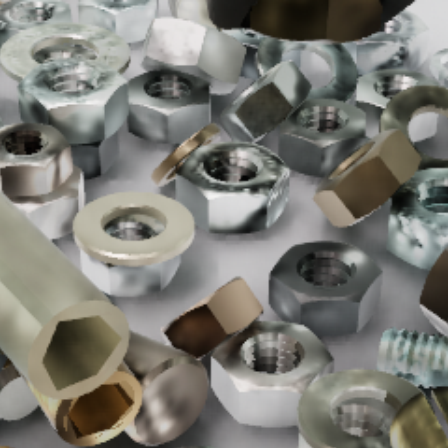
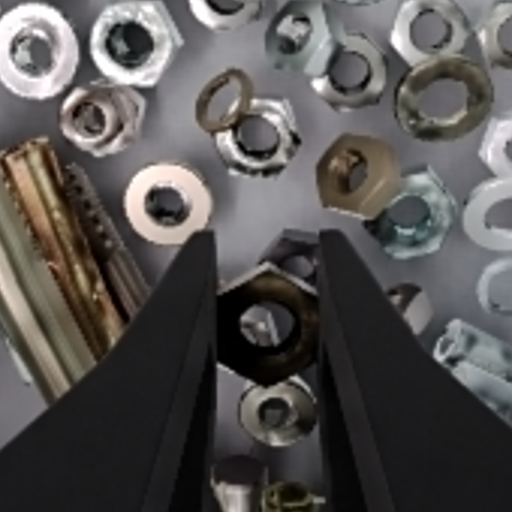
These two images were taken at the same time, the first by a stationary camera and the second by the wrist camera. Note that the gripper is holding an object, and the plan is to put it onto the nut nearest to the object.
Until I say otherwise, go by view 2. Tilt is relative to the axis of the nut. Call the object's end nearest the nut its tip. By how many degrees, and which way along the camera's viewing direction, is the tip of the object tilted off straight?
14° away from the camera

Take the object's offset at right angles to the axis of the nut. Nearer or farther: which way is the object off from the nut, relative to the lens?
Nearer

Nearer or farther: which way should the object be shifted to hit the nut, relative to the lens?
Farther

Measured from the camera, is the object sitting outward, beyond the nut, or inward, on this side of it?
Inward

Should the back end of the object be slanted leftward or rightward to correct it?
It should be slanted leftward.

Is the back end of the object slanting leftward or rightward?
It slants rightward.

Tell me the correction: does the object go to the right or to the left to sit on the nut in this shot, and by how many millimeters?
To the right, 4 millimeters

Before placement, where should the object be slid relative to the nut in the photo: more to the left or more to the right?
It should be slid more to the right.
